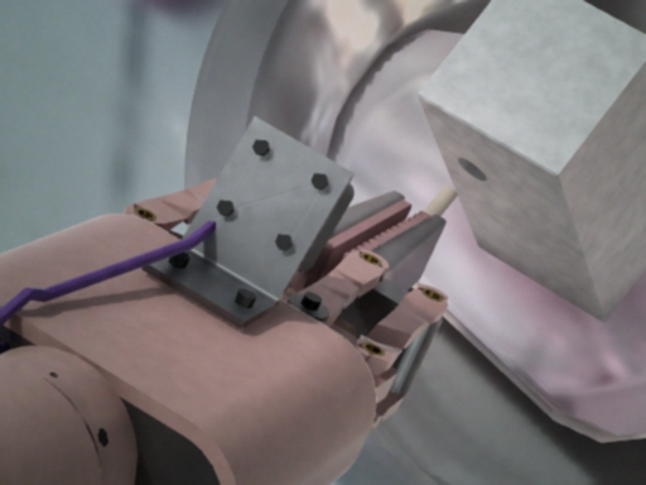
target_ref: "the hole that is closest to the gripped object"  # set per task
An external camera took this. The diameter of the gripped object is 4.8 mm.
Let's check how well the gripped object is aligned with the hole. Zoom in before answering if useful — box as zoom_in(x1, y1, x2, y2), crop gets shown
zoom_in(400, 120, 530, 250)
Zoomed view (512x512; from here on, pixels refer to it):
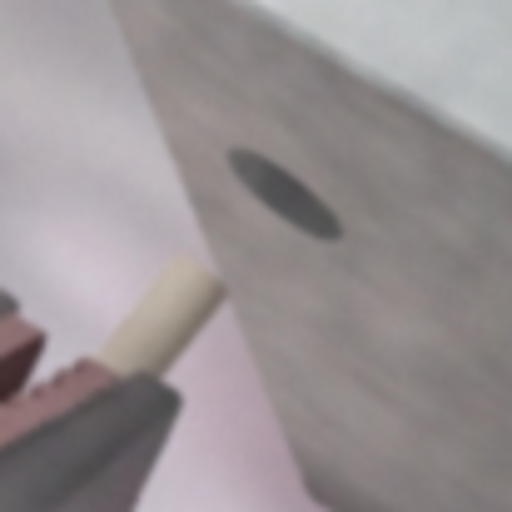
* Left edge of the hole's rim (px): (227, 150)

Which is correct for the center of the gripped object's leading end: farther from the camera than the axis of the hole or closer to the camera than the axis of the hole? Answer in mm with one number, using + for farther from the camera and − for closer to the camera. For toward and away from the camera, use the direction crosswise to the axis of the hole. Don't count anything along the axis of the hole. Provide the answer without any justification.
+8.8

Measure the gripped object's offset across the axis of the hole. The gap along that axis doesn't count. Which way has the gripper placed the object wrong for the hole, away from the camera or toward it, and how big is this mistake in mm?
Away from the camera, 8.8 mm.
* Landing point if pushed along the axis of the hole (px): (250, 212)
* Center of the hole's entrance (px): (284, 194)
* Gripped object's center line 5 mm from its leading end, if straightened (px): (160, 328)
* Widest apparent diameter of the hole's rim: 143 px
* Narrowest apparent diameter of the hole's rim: 40 px

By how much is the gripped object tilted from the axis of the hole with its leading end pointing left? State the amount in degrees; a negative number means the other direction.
0
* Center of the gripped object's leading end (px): (201, 275)
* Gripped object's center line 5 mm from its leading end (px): (159, 328)
